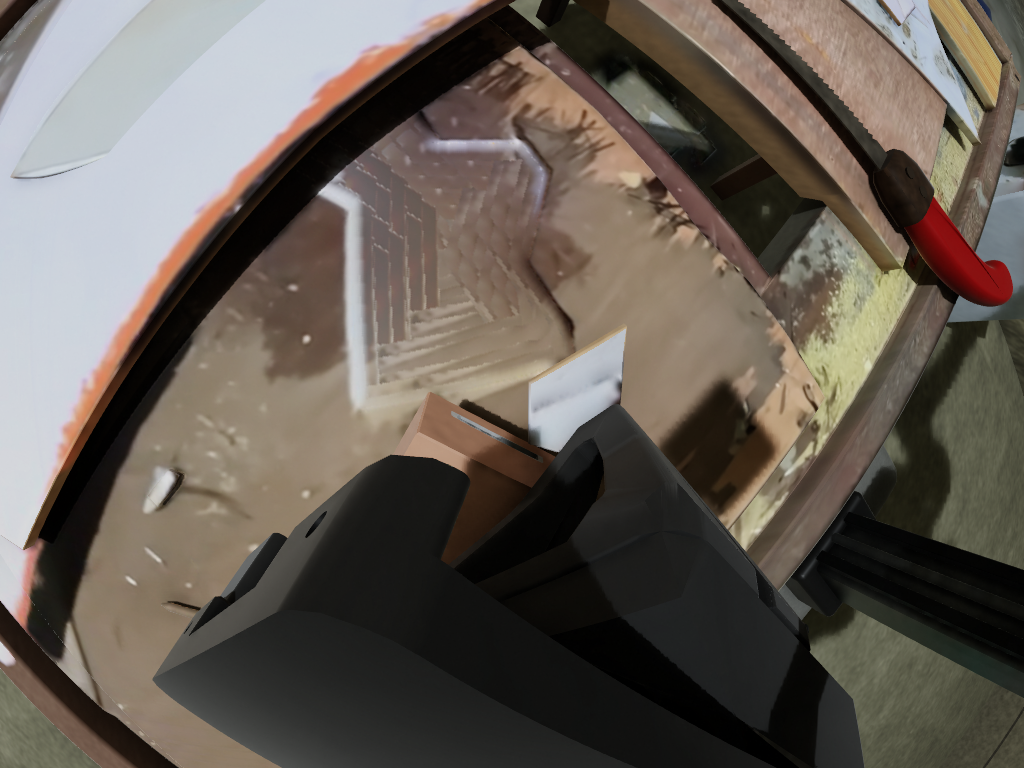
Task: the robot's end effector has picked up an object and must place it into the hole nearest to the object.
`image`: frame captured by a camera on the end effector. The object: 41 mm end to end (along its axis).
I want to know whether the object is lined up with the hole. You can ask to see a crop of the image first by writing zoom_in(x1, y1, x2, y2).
zoom_in(440, 240, 730, 530)
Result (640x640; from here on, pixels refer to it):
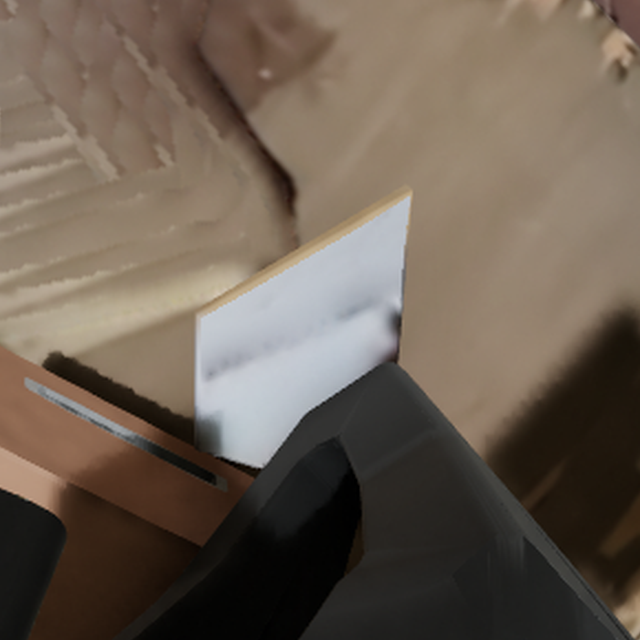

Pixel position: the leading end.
[216, 460]

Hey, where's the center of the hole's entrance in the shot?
[128, 436]

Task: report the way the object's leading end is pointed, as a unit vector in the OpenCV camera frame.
[-0.52, 0.81, 0.29]

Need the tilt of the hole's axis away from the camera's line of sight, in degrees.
66 deg

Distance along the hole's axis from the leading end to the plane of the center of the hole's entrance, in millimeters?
2.4 mm

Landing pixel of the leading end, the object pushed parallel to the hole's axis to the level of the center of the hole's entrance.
[206, 474]

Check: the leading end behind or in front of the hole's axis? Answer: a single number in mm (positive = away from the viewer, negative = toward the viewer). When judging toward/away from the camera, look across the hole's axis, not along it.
3.8

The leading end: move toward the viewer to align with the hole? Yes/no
yes

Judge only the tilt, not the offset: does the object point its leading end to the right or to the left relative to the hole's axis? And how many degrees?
0 deg

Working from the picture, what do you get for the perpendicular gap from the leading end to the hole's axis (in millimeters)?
11.3 mm
